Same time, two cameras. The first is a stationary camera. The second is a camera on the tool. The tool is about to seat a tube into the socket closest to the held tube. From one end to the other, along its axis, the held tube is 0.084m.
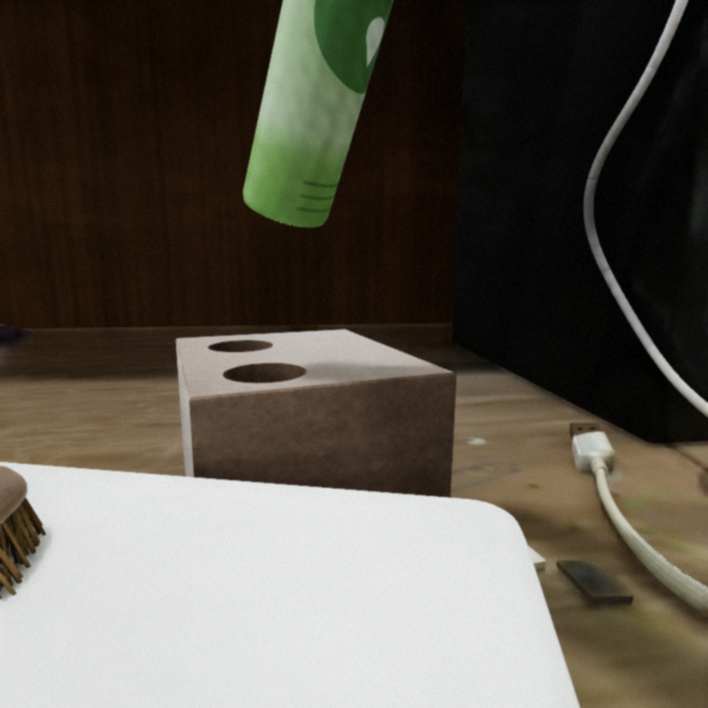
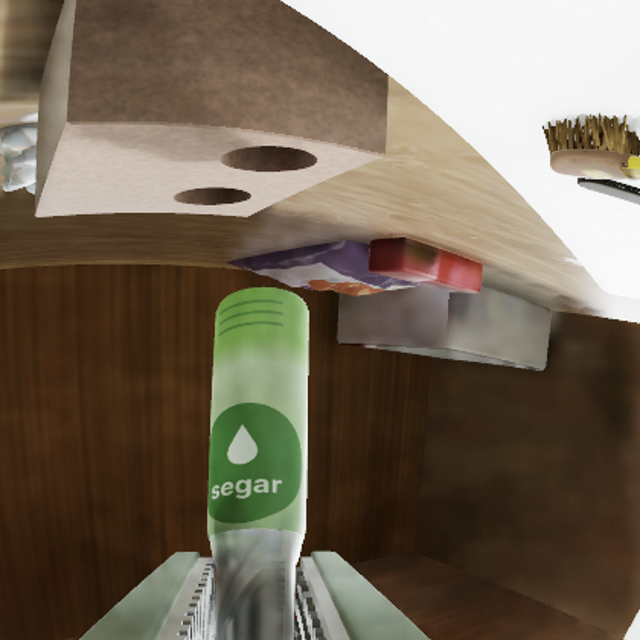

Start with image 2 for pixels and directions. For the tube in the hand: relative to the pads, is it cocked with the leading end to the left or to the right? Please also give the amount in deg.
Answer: 0°
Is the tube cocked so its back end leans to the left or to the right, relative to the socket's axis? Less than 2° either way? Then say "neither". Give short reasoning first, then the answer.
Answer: Leading end at (262, 306)
50 mm back along its center line: (260, 524)
If it were straight, that would be at (258, 522)
The difference has a component of 2.6 px to the right
At about 4.72 px/mm, that's 2.6 / 4.72 = 0.6 mm
Its back end leans asin(0.6 / 50) = 1° that way, so its leading end points to the left
Answer: neither
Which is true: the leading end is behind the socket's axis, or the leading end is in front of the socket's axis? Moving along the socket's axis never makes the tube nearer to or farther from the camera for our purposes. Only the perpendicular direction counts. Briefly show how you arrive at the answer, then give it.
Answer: Image 2: leading end at (262, 306), socket at (268, 159)
Image 1: leading end at (284, 212), socket at (265, 372)
Let g be the gap along the axis, d the offset away from image 2's camera, and s the offset to the right in image 2
s ≈ -0.4 mm
In image 2 it looks 33.5 mm out along the axis: 0.95 g + 0.32 d = 33.5
In image 1 it looks 5.2 mm across the axis (right is positive): -0.56 d - 0.83 s = 5.2
Solving: g = 38.2 mm, d = -8.7 mm
Answer: in front
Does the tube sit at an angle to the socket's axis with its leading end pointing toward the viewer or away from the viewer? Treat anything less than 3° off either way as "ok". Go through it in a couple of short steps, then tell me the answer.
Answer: If it were straight, the tube would be seen about 85° from end-on
It's seen about 58° from end-on
Its back end leans 85 - 58 = 27° toward the viewer, so its leading end points away from the viewer
Answer: away
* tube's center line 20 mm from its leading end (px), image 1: (307, 118)
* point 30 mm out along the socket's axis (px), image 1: (262, 250)
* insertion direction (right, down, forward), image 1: [-0.01, 0.98, 0.20]
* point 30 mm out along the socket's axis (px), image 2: (264, 276)
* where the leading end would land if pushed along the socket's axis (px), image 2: (267, 148)
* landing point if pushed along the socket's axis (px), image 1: (287, 378)
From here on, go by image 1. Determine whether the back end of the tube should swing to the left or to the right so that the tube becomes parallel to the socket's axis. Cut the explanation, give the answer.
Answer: left
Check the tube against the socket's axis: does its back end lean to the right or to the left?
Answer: right
